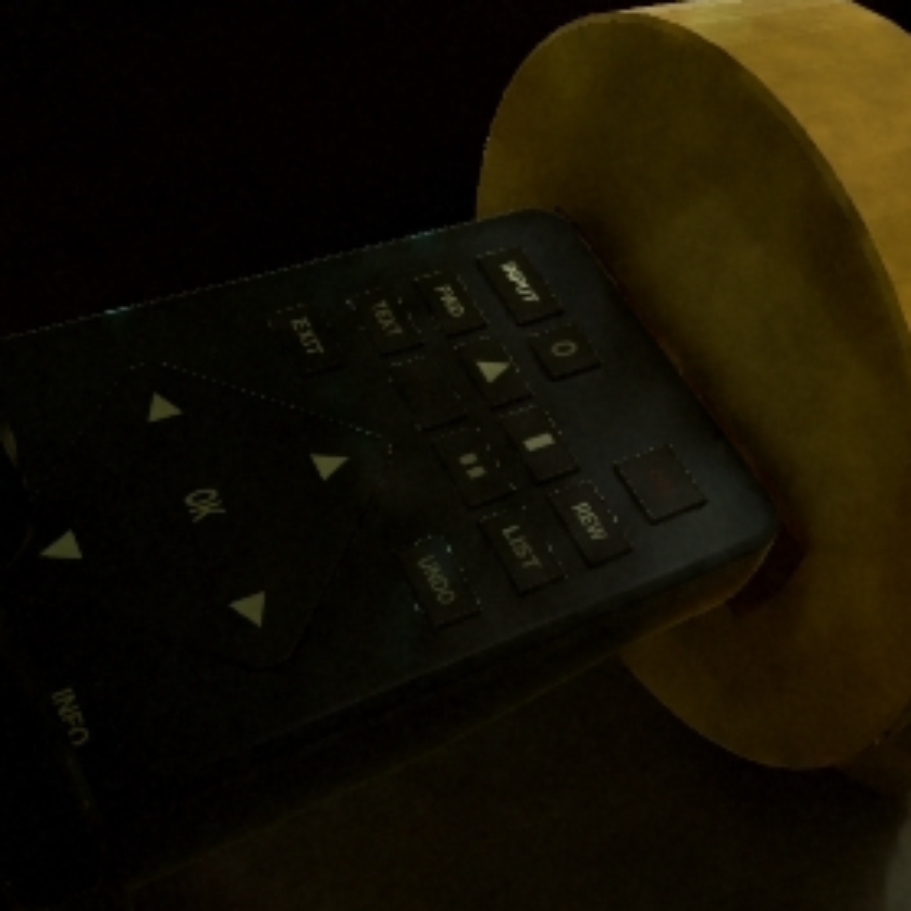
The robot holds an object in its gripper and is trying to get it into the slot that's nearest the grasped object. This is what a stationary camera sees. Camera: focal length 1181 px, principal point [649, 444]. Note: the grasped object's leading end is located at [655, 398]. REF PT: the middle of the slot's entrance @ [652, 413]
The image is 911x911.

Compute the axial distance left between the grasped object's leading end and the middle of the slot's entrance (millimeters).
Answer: 1.5
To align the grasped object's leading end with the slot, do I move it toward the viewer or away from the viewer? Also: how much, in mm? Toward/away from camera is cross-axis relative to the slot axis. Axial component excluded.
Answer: 4.4 mm away
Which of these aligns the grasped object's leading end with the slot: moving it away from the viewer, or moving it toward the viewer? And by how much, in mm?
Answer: 4.4 mm away
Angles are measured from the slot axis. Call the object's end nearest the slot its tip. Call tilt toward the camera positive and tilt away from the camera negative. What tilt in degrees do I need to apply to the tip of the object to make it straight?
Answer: -3°
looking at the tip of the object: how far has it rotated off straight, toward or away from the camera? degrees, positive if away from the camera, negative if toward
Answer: -3°
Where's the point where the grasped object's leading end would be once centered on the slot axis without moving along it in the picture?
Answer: [641, 417]
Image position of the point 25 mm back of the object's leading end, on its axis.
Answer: [462, 465]
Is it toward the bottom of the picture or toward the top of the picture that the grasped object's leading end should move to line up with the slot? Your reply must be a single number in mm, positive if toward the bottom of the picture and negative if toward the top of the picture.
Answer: 1.6
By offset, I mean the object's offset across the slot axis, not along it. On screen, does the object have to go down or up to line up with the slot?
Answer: Down
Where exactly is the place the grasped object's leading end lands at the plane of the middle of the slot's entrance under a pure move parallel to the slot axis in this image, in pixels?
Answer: [665, 395]
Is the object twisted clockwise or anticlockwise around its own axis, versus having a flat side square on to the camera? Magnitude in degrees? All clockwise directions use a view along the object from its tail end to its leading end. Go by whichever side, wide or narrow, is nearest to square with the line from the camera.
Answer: 32° anticlockwise
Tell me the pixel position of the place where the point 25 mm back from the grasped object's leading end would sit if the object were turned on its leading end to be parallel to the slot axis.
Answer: [466, 462]
